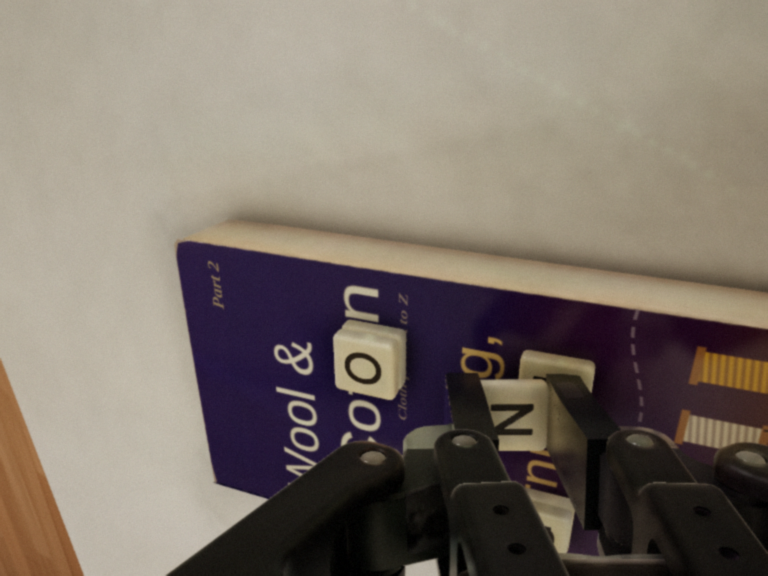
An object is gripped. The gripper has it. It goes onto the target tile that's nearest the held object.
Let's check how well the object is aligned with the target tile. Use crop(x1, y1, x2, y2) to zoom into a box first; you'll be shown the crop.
crop(390, 250, 670, 530)
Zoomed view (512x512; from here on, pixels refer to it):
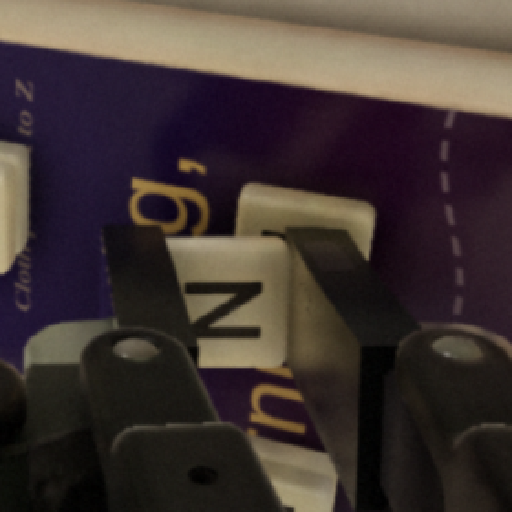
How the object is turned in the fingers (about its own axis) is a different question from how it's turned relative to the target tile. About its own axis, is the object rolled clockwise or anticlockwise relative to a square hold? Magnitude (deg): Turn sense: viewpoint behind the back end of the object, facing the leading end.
1° anticlockwise
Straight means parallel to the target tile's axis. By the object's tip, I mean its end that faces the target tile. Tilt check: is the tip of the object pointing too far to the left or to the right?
left
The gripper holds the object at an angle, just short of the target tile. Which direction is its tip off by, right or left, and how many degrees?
Left, 17 degrees
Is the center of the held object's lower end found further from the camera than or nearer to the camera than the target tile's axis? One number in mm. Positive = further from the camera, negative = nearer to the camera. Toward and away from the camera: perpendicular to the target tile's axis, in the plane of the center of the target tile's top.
5.8
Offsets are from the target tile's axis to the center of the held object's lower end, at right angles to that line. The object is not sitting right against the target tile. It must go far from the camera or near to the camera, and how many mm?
Near to the camera, by 5.8 mm.
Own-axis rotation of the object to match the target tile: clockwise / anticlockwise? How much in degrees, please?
3° clockwise
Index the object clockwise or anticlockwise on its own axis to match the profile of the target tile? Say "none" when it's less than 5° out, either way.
none
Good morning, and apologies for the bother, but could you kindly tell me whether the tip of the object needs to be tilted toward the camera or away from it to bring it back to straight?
Toward
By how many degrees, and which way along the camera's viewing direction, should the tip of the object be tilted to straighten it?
14° toward the camera
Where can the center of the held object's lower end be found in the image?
(217, 296)
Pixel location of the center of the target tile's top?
(298, 261)
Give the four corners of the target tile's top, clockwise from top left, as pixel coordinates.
(237, 193), (375, 218), (358, 328), (227, 301)
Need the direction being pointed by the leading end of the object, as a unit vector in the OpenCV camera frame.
[0.03, -0.26, 0.97]
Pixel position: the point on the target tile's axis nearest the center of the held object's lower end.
(292, 285)
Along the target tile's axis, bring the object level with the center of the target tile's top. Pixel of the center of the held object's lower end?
(225, 272)
